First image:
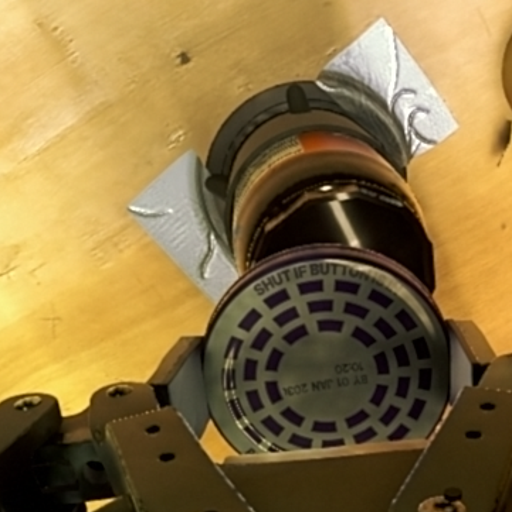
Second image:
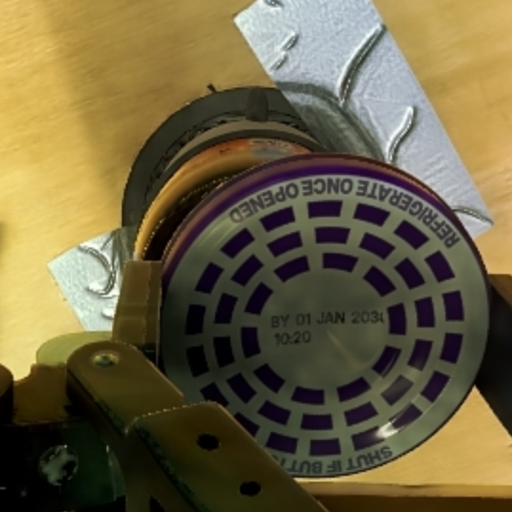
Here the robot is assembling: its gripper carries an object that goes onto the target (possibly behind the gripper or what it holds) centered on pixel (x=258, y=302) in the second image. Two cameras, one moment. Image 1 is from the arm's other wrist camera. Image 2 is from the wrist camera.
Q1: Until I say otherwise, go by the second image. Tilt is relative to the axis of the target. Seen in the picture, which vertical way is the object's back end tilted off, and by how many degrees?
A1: Down, 10°

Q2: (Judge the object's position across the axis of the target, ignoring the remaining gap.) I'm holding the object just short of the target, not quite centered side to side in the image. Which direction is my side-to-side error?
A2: Rightward.

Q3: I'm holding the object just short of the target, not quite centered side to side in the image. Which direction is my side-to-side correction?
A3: Leftward.

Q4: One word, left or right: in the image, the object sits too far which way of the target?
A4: right

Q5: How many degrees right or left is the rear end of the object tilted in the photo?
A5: 5° right.

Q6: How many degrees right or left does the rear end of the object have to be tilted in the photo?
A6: 5° left.

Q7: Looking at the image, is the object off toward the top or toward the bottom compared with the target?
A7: It's off toward the top of the image.

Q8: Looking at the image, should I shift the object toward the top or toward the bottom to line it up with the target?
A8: Shift it toward the bottom of the image.

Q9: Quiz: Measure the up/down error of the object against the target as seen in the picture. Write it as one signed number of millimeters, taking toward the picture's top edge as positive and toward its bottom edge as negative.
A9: +7 mm
